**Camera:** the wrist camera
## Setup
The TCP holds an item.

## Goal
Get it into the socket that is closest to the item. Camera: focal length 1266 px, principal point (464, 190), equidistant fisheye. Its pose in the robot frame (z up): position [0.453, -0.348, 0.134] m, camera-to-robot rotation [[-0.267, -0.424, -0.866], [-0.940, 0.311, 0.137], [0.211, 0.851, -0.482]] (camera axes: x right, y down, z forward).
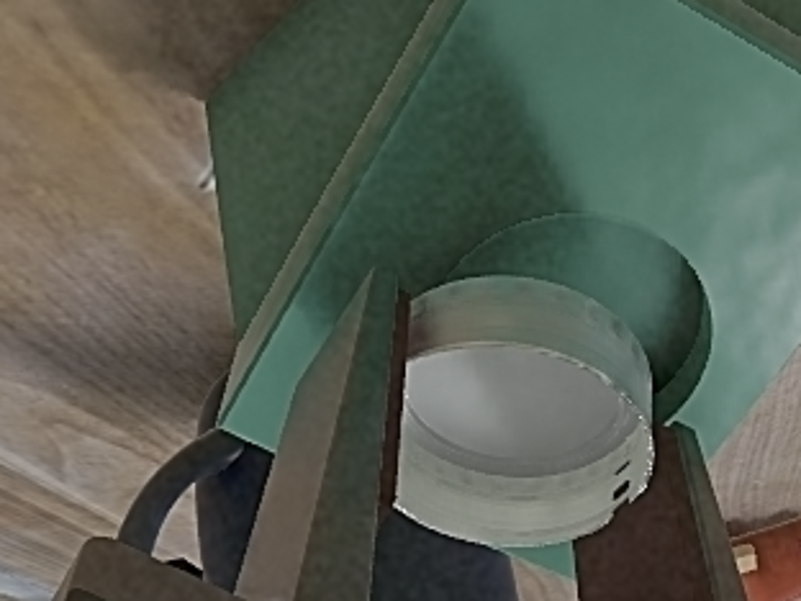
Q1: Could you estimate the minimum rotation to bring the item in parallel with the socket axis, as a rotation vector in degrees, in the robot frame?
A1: [8, 8, -6]

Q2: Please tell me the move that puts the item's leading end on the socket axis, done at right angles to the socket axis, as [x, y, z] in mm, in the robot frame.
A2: [-2.0, -8.3, 1.5]

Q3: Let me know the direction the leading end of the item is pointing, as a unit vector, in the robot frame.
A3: [-0.48, -0.18, -0.86]

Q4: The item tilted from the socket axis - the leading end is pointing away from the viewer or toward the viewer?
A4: toward

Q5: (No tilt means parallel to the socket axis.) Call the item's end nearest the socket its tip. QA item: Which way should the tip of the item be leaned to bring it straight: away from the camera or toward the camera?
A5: The tip should be leaned 11° away from the camera.

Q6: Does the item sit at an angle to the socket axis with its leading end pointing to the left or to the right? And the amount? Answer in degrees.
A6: right, 8°

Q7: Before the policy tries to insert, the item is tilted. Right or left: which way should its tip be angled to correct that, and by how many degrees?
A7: Left, 8 degrees

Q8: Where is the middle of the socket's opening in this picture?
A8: (570, 343)

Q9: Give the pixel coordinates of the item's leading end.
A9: (511, 379)

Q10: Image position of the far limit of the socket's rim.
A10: (580, 458)

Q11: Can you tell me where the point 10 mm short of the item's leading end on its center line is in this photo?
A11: (504, 433)

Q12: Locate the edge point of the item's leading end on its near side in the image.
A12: (493, 272)

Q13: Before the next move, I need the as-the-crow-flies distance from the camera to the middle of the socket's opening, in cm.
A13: 18.0 cm

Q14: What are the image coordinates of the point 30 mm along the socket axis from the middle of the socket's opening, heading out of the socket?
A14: (589, 471)

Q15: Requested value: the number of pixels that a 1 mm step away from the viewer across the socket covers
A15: 6.0

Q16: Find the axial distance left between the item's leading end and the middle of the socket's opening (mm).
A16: 8.6 mm

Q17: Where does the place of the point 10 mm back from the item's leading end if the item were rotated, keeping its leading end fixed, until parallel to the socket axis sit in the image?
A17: (514, 422)

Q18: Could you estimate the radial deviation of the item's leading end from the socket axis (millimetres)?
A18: 8.6 mm
